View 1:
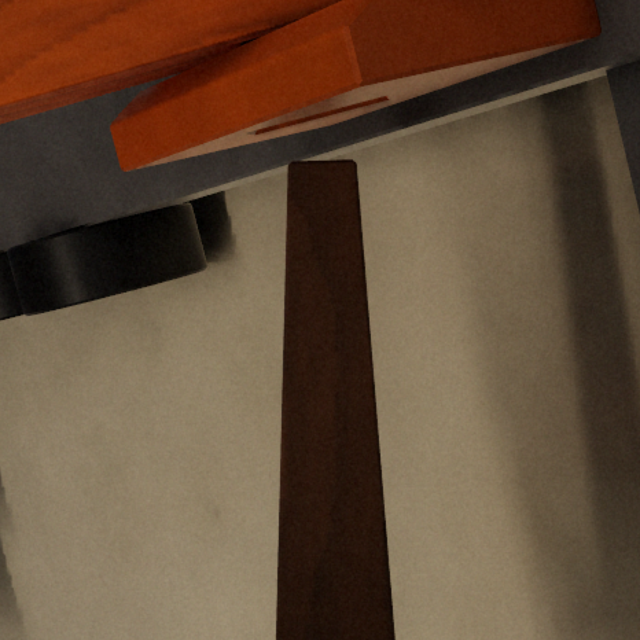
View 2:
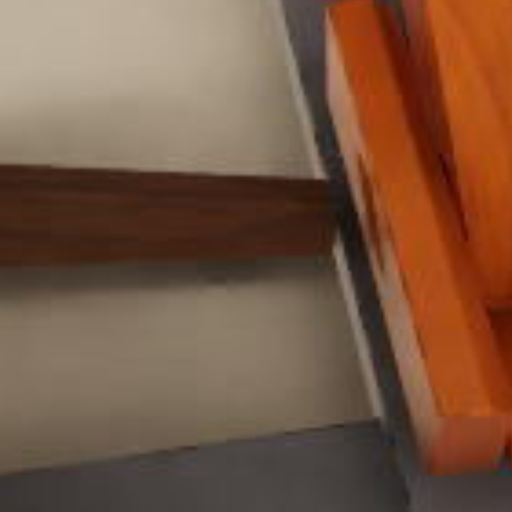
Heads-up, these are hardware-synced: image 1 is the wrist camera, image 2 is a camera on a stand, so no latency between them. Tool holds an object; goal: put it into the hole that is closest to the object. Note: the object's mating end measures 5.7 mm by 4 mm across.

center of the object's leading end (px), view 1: (322, 161)
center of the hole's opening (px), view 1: (317, 114)
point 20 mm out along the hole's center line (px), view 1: (391, 385)
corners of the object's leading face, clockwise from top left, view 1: (286, 161), (357, 159), (356, 162), (287, 164)
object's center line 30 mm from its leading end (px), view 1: (333, 579)
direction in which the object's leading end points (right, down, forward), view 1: [-0.03, -1.00, -0.07]
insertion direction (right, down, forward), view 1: [-0.27, -0.96, -0.09]
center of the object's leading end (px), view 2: (331, 216)
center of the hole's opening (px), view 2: (372, 213)
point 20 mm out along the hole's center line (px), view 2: (129, 256)
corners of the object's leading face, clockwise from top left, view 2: (328, 176), (339, 206), (334, 257), (323, 226)
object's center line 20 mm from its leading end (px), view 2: (84, 216)
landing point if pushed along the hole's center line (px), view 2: (371, 209)
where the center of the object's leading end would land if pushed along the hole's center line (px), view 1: (309, 116)
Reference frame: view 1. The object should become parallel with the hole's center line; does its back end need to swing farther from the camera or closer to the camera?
farther
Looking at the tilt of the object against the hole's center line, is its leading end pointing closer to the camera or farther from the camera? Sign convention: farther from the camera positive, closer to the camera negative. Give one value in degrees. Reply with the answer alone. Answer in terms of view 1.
1.6
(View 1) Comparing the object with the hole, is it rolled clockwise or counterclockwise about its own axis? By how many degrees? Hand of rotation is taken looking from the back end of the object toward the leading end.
clockwise, 5.0°
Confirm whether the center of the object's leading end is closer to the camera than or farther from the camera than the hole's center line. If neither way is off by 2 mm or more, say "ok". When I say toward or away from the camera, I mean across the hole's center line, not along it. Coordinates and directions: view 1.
ok
